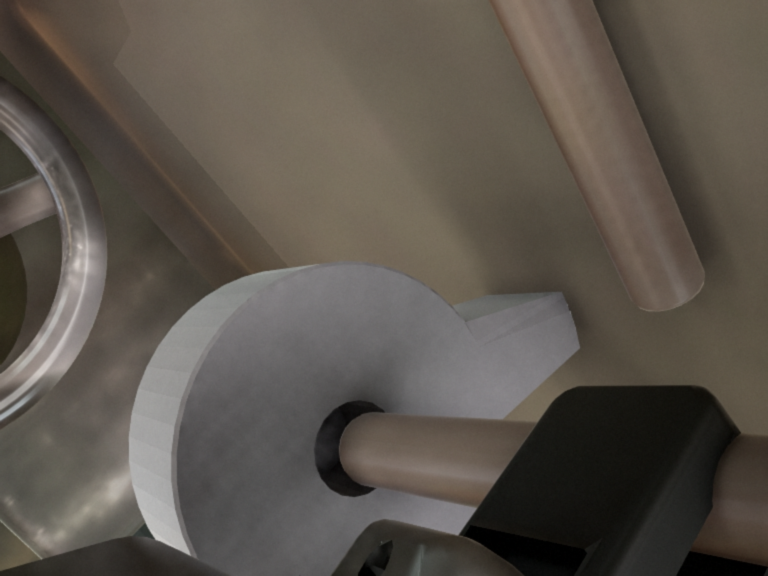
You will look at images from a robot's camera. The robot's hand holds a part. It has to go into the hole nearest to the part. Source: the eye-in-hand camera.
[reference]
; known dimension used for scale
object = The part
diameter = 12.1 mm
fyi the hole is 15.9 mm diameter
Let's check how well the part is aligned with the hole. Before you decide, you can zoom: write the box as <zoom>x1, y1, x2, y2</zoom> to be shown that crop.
<zoom>270, 290, 540, 560</zoom>
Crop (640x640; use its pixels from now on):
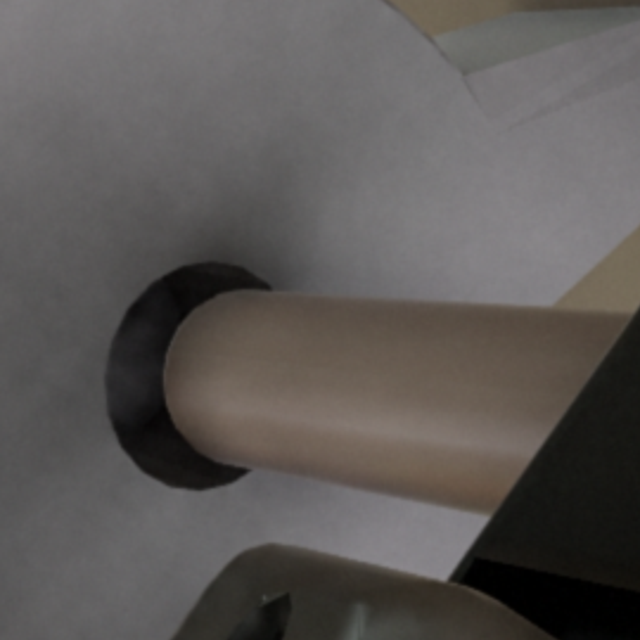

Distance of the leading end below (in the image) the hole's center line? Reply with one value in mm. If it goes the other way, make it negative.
-0.4

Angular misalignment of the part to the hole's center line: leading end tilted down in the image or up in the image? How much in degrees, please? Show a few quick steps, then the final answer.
Leading end at [232, 375]
30 mm back along its center line: [498, 409]
If it were straight, that would be at [495, 440]
The difference has a component of 30.6 px up in the image
At about 17.47 px/mm, that's 30.6 / 17.47 = 1.8 mm
Its rear end leans asin(1.8 / 30) = 3° that way, so its leading end points down in the image
Answer: 3° down
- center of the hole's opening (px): [206, 375]
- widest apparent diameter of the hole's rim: 230 px
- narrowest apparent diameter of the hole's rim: 193 px
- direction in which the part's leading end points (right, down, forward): [-0.53, 0.10, 0.84]

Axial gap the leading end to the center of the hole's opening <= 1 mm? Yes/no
yes
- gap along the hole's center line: 0.3 mm
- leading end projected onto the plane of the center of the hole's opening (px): [230, 375]
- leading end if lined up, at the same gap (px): [208, 376]
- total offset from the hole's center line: 2.0 mm
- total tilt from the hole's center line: 3°
